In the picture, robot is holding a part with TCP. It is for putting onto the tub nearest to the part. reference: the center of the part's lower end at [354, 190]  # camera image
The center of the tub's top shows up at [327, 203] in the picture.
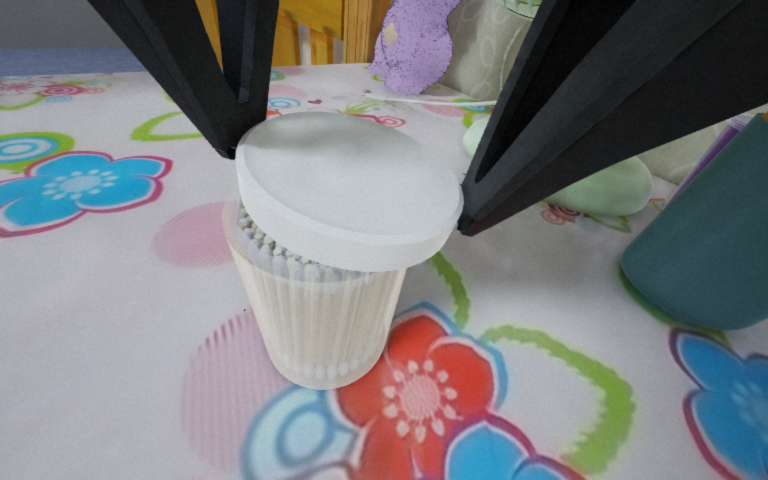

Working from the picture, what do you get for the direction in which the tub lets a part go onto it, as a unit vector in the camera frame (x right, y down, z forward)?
[-0.14, 0.72, 0.68]
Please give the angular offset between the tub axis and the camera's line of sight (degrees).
53 deg
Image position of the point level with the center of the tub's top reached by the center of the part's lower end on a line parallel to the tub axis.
[352, 210]
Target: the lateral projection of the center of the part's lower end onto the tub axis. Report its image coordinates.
[327, 183]
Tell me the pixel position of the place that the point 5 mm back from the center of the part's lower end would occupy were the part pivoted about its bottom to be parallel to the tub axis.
[355, 173]
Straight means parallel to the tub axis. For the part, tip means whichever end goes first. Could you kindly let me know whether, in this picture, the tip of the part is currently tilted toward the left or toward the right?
The tip is tilted toward the left.
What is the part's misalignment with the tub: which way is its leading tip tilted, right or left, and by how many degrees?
Left, 7 degrees
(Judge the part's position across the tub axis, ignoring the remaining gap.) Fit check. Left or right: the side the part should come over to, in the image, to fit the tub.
Left
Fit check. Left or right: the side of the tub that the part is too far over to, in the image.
Right
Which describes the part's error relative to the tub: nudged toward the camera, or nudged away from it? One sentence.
It's nudged toward the camera.
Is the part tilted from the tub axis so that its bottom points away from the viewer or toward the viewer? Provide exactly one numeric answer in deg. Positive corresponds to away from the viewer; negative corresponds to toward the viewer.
1
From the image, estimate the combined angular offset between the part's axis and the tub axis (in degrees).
7 deg
